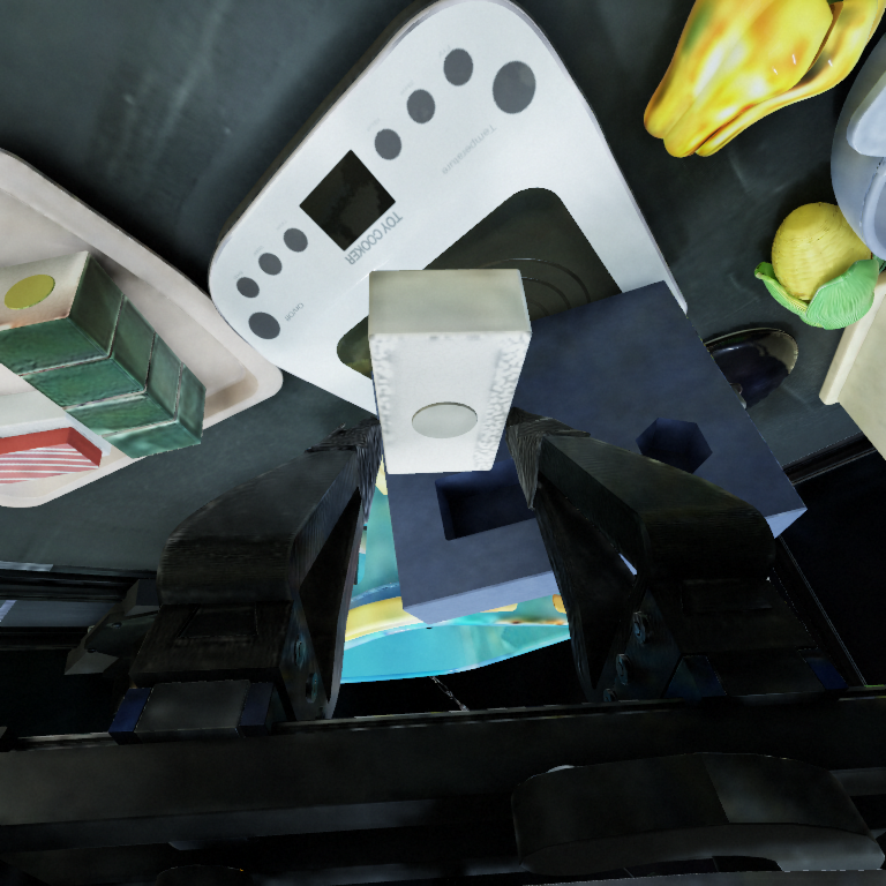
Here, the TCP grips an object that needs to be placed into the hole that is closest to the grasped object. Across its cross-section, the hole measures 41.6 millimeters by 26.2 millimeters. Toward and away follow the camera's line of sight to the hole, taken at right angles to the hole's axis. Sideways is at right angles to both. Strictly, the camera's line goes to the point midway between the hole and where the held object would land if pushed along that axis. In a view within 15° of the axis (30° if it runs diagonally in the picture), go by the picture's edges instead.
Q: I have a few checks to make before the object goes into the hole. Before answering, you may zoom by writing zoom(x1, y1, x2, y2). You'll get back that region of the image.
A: zoom(240, 230, 680, 670)
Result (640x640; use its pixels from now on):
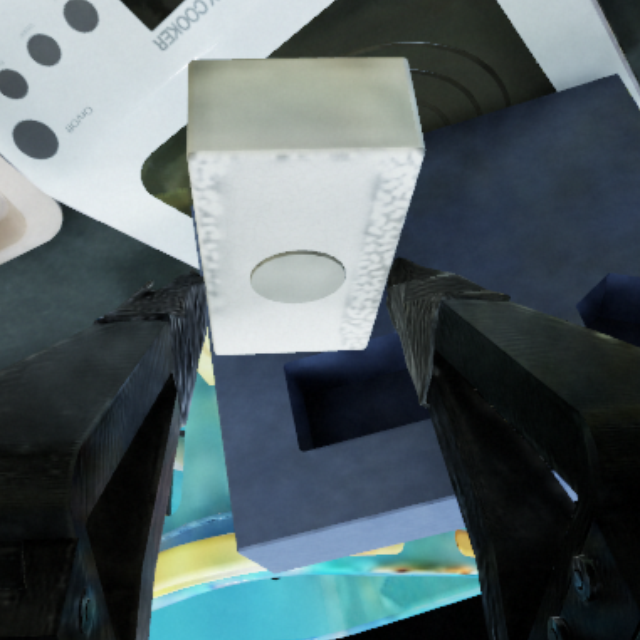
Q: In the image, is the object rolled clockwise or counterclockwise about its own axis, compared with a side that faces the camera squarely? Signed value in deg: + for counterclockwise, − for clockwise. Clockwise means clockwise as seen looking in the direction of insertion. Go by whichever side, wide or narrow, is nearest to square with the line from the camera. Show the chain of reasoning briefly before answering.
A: Across its leading end, its midline runs from [214, 317] to [362, 312]
Square to the camera, that would run from [214, 309] to [362, 320]
So it's rolled about 7° counterclockwise
Answer: 7
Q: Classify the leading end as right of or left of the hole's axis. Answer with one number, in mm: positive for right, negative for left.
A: -10.1
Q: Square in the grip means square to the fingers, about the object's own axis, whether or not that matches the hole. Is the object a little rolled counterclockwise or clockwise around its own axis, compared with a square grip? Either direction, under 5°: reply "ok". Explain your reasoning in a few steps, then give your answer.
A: Across its leading end, its midline runs from [214, 317] to [362, 312]
Square in the fingers, that would run from [214, 316] to [362, 313]
So it's rolled about 1° counterclockwise
Answer: ok
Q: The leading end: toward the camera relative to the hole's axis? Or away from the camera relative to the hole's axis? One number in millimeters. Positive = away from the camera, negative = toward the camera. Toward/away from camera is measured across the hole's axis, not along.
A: 15.1
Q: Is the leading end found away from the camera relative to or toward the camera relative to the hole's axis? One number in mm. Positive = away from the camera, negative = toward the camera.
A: 15.1
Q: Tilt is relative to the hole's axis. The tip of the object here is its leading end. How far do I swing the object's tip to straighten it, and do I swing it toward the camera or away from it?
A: 6°, toward the camera
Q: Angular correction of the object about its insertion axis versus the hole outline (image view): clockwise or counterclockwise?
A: counterclockwise
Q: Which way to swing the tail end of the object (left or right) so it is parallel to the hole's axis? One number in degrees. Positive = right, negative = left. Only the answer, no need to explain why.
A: -15
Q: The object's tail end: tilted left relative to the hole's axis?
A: no
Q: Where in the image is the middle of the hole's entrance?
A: [366, 386]
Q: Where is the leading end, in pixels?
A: [288, 315]
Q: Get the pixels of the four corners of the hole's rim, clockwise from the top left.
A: [282, 363], [429, 322], [458, 411], [300, 452]
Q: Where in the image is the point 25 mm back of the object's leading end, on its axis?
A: [292, 260]
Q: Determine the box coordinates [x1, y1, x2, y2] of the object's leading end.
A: [213, 276, 367, 357]
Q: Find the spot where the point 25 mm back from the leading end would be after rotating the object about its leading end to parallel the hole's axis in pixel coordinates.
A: [260, 261]
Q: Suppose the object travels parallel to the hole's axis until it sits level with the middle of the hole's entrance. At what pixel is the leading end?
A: [310, 356]
